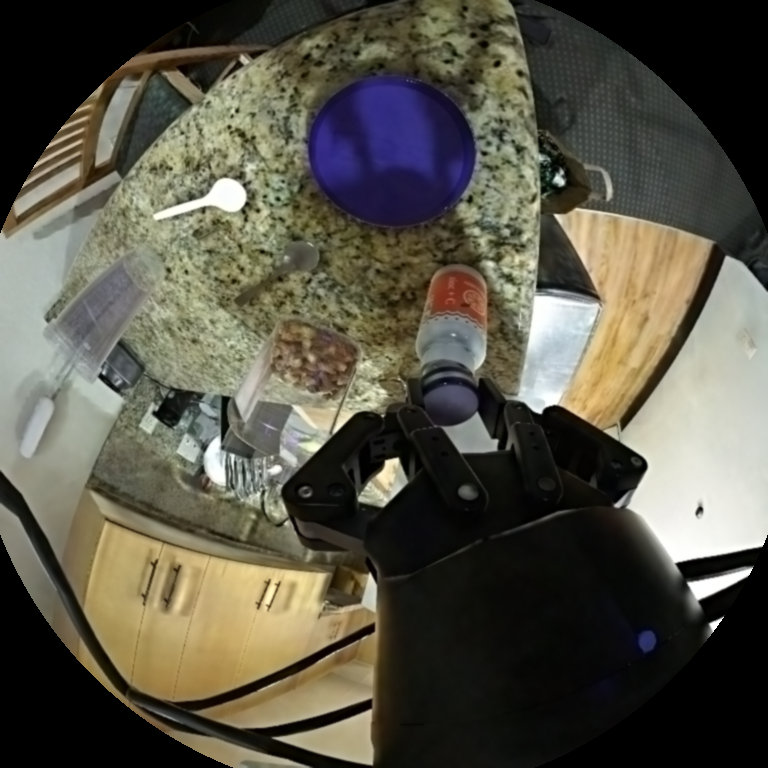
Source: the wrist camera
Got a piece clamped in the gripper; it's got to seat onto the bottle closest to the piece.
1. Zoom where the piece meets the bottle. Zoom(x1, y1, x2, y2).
zoom(380, 330, 490, 440)
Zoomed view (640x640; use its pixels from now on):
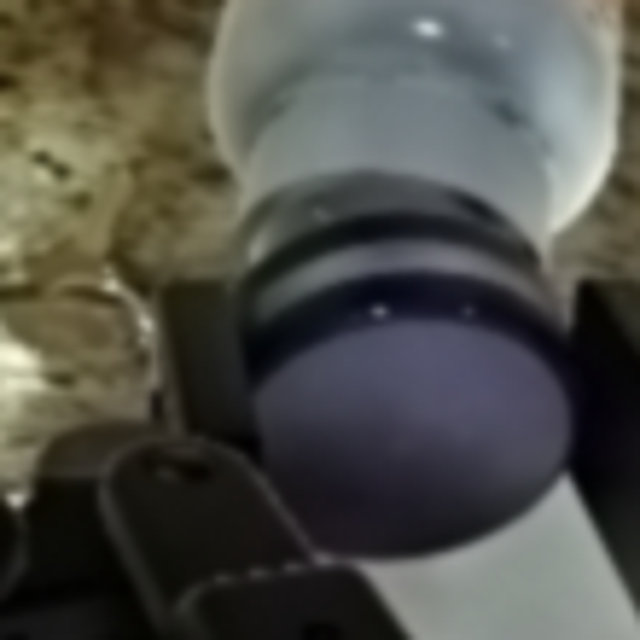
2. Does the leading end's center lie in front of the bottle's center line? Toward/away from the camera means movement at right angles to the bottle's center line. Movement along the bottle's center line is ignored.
No
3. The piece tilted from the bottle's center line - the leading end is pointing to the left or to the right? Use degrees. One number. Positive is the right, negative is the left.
-13
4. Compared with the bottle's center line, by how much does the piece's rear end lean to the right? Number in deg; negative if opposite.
+13
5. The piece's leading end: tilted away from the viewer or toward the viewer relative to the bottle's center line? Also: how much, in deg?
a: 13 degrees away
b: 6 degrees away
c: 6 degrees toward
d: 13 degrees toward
a
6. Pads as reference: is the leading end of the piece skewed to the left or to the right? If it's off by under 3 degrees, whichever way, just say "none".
none
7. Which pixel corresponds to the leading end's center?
(385, 350)
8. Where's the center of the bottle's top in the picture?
(387, 277)
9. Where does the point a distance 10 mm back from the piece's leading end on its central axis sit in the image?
(396, 415)
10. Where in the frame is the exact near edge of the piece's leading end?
(397, 207)
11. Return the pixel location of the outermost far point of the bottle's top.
(373, 366)
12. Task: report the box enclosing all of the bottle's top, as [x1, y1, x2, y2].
[228, 172, 546, 368]
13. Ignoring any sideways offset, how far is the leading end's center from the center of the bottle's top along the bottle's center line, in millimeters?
8 mm
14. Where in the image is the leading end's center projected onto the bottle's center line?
(377, 338)
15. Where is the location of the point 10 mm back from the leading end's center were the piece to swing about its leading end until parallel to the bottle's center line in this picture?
(372, 427)
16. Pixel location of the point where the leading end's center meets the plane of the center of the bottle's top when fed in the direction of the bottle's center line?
(394, 289)
